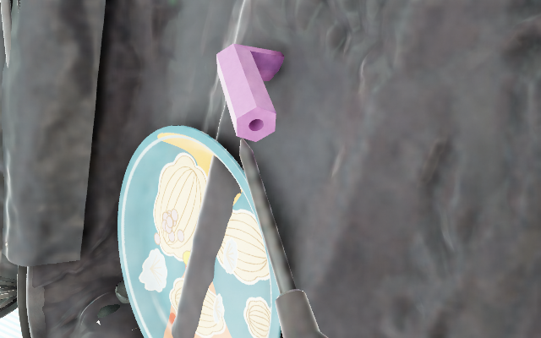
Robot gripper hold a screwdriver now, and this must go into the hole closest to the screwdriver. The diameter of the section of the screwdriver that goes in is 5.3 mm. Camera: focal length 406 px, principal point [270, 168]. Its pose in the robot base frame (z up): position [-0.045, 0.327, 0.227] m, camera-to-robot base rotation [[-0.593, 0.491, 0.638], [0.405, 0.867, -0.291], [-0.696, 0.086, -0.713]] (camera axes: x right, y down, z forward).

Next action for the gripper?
Swing the screwdriver's back end 5° nearer to the camera, pivoting on its leading end. Move the screwdriver 7.3 mm to the right and 2.2 mm nearer to the camera. Then slide it straight in.

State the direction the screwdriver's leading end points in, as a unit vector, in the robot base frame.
[0.16, -0.94, -0.31]

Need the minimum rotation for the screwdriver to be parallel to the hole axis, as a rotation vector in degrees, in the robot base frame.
[3, -1, 3]

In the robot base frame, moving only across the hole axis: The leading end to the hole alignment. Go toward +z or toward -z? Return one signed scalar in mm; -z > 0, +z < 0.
3.7

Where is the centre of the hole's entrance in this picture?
[256, 125]

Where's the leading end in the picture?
[242, 140]

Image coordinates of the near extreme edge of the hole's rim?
[254, 119]

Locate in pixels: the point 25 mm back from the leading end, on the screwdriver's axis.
[257, 189]

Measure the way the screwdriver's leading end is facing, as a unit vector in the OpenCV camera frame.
[-0.26, -0.76, 0.60]

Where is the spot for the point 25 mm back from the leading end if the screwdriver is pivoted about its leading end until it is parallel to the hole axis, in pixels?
[256, 186]

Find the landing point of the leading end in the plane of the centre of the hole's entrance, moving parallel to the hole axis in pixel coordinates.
[240, 134]

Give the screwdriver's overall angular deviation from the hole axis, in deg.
5
